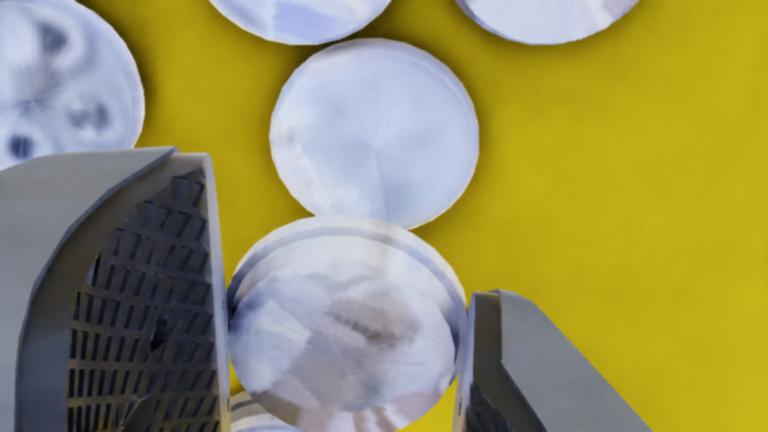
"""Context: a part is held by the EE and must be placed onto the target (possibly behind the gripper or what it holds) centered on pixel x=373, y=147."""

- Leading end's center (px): [347, 315]
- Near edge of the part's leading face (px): [365, 213]
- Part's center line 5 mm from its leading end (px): [342, 345]
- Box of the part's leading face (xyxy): [227, 211, 468, 406]
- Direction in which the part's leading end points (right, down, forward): [0.07, -0.51, 0.86]
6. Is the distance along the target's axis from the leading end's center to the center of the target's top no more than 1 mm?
No
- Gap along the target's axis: 22.0 mm
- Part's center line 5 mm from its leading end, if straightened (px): [342, 345]
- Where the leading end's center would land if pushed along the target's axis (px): [365, 210]
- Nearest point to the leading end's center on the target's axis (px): [356, 245]
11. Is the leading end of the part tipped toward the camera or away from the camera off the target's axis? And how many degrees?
Away, 1 degree
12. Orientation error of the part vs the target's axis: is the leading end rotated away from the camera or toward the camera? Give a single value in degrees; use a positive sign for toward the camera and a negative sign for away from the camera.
-1
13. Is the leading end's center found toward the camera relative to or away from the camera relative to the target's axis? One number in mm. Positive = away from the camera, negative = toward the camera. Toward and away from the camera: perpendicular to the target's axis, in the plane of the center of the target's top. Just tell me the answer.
9.1
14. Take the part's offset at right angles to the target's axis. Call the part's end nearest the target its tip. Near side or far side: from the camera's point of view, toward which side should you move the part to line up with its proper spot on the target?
Near side
